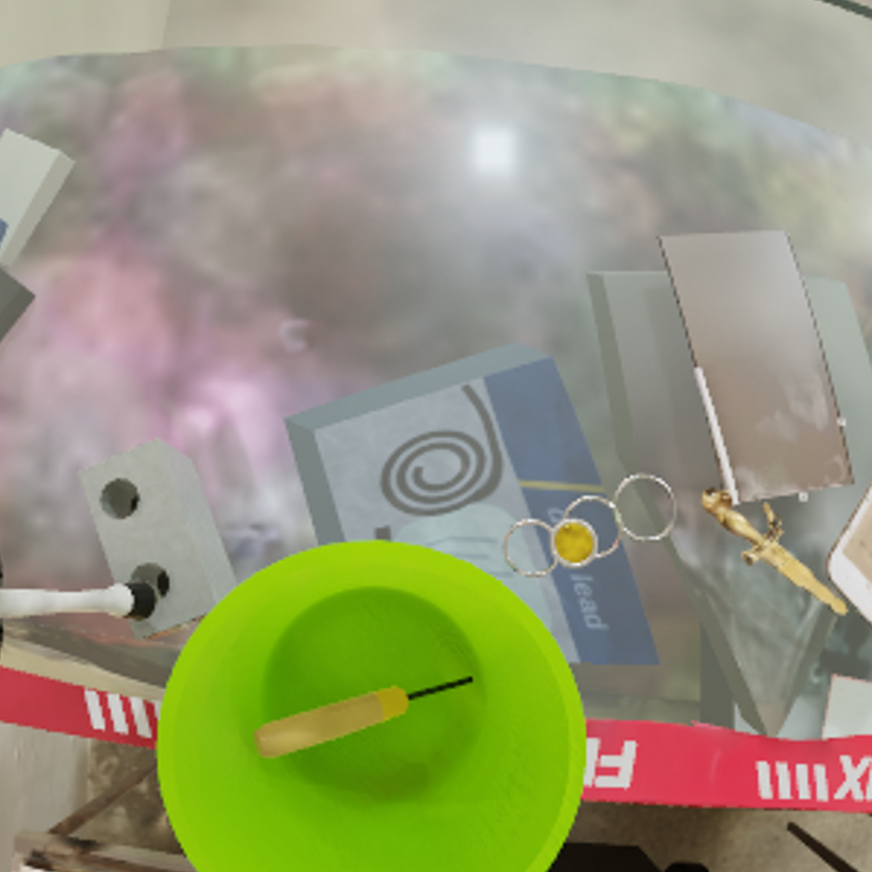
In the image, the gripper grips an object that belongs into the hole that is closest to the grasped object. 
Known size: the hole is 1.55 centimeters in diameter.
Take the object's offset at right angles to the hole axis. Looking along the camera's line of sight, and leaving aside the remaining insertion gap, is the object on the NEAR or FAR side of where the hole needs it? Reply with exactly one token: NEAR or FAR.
NEAR
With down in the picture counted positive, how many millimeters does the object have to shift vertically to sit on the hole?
-6 mm
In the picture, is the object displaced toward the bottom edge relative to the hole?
Yes
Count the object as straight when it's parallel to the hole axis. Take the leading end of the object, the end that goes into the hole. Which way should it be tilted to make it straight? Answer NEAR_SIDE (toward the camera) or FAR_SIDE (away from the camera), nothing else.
FAR_SIDE
